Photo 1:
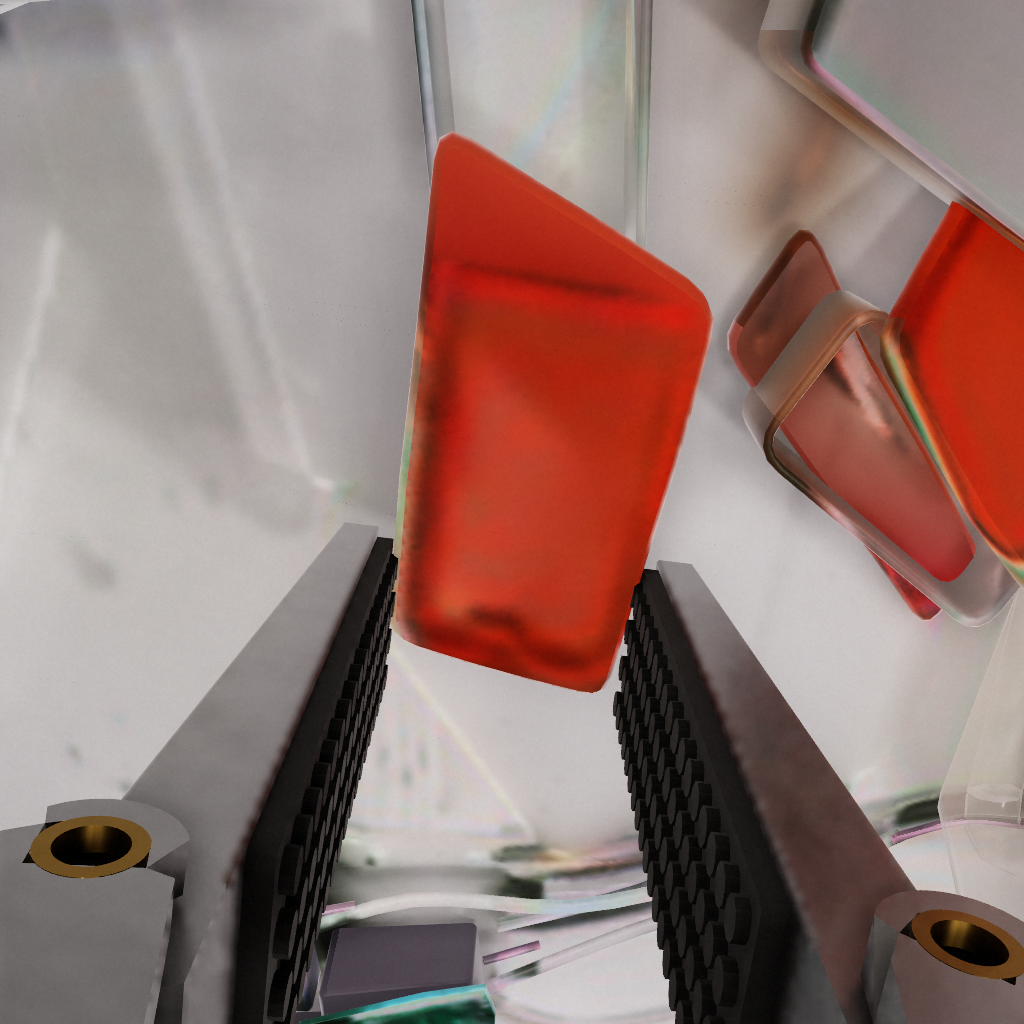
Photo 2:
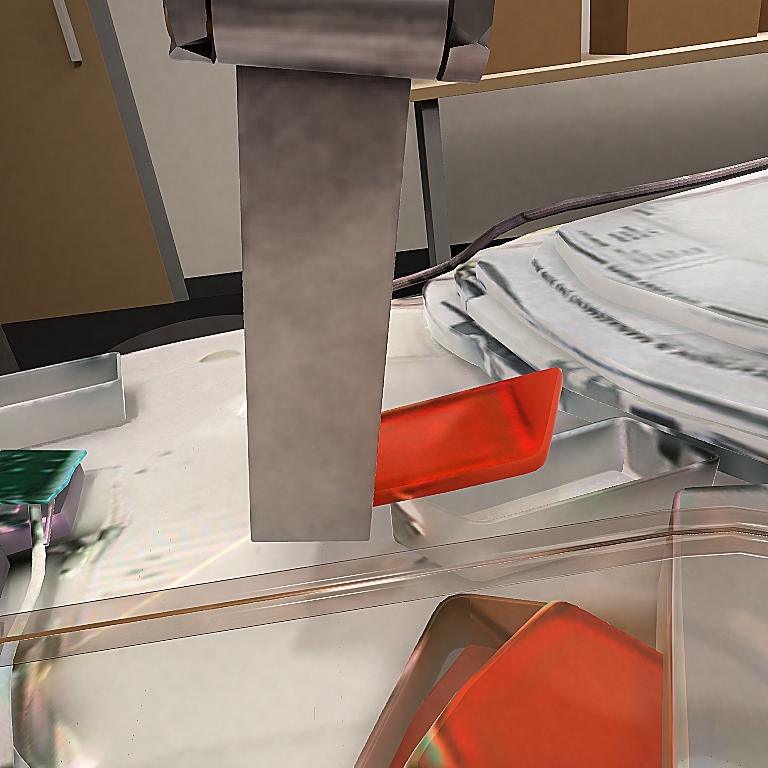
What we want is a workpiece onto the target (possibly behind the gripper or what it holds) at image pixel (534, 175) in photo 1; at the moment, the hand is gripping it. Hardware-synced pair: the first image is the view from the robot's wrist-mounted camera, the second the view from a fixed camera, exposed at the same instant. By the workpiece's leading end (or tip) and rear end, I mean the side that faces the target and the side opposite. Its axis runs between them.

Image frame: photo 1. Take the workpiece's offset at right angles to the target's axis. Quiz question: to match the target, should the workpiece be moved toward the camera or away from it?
Toward it
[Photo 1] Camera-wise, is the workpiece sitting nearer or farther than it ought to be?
farther
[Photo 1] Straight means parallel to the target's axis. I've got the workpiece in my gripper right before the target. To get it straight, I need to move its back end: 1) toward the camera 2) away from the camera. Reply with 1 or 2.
1
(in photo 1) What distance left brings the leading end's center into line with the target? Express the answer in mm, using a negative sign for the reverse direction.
+2.1
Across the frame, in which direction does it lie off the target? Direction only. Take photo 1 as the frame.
right
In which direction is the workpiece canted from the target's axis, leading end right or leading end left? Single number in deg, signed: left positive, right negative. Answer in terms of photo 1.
+0.4
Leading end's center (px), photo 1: (540, 441)
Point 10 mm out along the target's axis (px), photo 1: (532, 192)
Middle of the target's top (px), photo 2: (548, 467)
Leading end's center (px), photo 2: (428, 453)
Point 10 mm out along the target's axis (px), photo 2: (547, 430)
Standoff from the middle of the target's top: 12.1 mm
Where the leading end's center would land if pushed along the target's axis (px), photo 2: (433, 498)
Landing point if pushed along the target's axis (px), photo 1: (541, 404)
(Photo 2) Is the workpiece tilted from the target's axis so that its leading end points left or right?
Right
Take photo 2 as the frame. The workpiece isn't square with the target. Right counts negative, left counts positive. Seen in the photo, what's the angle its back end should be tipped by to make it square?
-6.4°
